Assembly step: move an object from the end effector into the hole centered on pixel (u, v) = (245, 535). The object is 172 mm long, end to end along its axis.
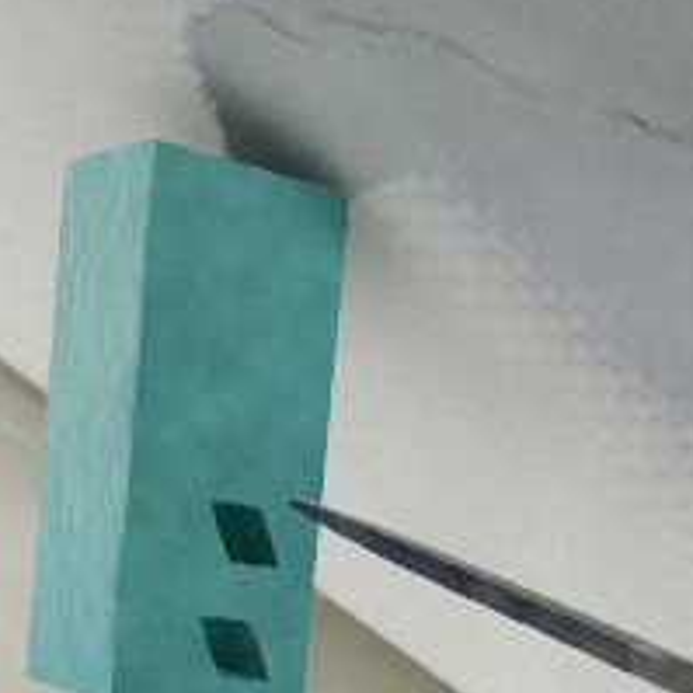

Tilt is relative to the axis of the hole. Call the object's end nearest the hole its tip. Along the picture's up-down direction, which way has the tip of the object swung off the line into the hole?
Upward
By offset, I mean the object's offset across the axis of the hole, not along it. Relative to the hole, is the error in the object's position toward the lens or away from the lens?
Toward the lens
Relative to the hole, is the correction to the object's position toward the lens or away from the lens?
Away from the lens
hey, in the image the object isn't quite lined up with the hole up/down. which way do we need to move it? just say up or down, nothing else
down
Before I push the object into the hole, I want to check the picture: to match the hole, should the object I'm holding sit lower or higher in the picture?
lower
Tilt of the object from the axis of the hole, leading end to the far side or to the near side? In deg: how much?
far side, 1.8°
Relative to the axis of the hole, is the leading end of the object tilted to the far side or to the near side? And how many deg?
far side, 1.8°
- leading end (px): [292, 501]
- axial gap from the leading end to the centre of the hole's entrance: 24.6 mm
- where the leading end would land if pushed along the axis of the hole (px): [215, 494]
